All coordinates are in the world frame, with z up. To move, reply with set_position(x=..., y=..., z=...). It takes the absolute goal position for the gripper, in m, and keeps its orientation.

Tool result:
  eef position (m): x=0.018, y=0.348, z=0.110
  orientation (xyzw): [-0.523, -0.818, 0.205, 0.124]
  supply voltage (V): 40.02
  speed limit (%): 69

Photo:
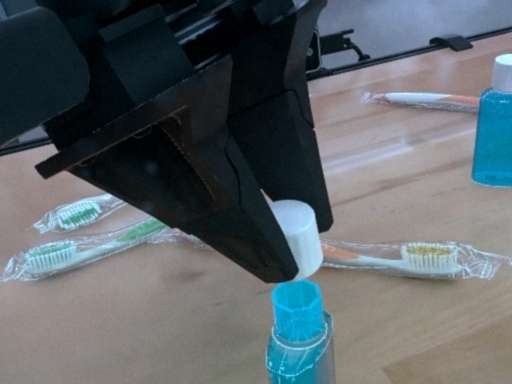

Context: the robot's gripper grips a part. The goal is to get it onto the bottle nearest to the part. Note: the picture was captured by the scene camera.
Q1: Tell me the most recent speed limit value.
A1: 69%
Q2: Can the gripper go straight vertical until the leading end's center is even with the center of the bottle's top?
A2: set_position(x=0.018, y=0.348, z=0.096)
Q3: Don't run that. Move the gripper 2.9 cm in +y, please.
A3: set_position(x=0.018, y=0.377, z=0.110)
